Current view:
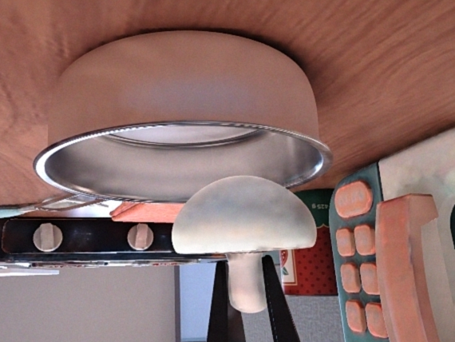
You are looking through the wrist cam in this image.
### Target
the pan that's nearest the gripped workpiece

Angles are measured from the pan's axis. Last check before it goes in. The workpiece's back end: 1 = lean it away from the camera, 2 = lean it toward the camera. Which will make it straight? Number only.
2
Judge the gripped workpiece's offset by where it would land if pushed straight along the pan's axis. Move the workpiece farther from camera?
Yes
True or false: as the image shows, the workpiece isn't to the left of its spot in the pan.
True
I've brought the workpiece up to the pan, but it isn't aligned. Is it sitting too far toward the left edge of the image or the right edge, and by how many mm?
The right edge, 18.1 mm
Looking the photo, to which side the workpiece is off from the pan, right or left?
Right
